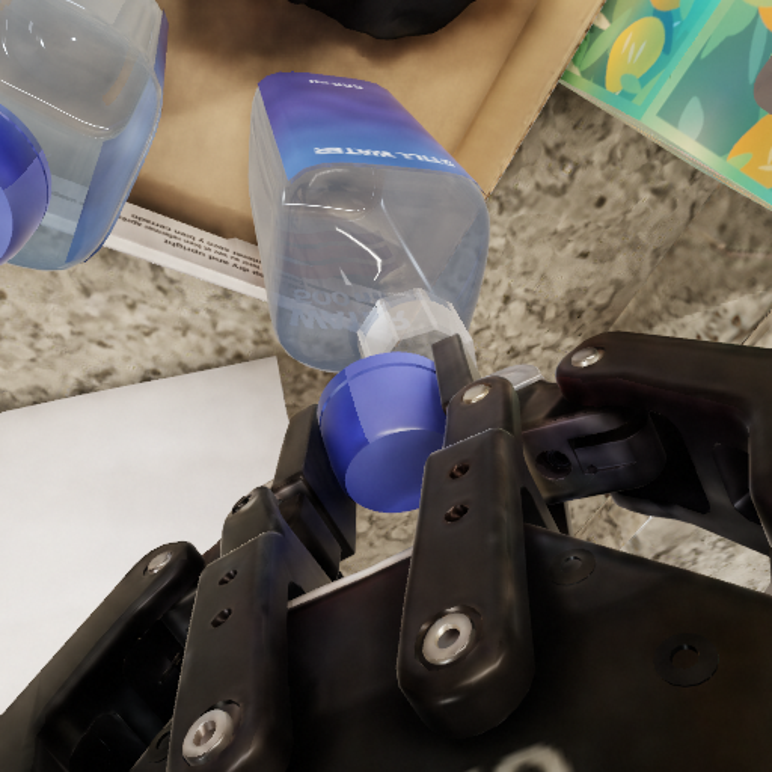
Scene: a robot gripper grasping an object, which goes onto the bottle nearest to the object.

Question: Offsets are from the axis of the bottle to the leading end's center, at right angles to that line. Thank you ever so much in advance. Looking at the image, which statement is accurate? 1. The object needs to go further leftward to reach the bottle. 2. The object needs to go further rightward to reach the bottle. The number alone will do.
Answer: 2
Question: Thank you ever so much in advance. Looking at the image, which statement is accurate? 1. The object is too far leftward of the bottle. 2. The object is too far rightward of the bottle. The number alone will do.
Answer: 1
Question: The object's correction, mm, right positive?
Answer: 11.1 mm
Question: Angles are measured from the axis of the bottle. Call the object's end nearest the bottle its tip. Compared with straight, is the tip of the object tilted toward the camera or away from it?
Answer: The tip is tilted 4° toward the camera.
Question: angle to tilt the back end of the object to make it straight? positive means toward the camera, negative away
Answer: +4°
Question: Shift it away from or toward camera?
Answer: Toward
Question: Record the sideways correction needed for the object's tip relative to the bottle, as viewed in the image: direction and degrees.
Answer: Left, 2°
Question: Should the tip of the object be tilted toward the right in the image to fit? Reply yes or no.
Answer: no
